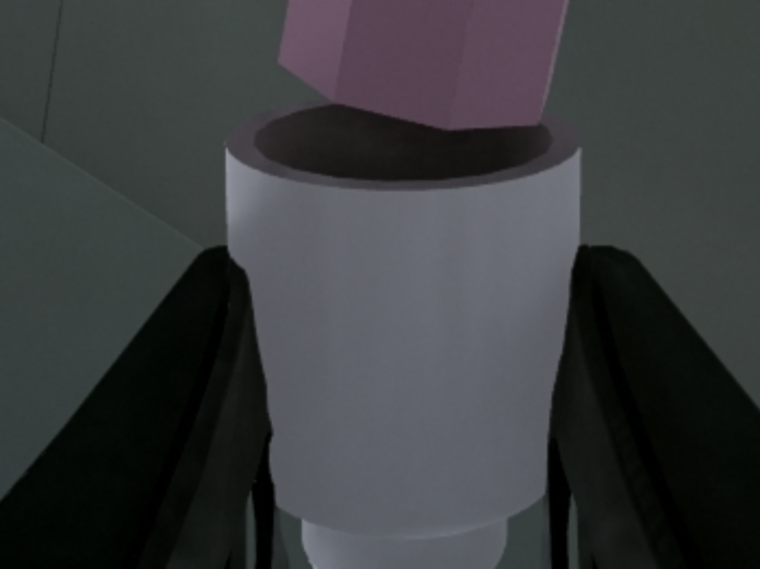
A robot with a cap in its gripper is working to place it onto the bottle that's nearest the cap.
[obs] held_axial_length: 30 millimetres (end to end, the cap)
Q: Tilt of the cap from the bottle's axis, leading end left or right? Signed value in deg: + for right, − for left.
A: -11
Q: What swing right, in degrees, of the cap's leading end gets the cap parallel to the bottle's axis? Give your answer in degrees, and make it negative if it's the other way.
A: 11
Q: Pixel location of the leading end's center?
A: [403, 136]
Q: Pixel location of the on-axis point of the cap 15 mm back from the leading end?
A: [404, 349]
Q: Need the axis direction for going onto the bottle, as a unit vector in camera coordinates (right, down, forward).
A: [0.18, -0.96, -0.21]
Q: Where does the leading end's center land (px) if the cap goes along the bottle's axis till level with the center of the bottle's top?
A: [414, 80]
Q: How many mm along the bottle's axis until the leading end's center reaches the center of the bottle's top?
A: 4.0 mm
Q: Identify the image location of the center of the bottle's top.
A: [416, 79]
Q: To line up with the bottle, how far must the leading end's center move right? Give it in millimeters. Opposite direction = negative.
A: 0.2
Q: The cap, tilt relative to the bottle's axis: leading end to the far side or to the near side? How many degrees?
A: 3° to the far side
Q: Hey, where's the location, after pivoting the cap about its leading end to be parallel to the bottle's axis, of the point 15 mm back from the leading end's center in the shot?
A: [364, 339]
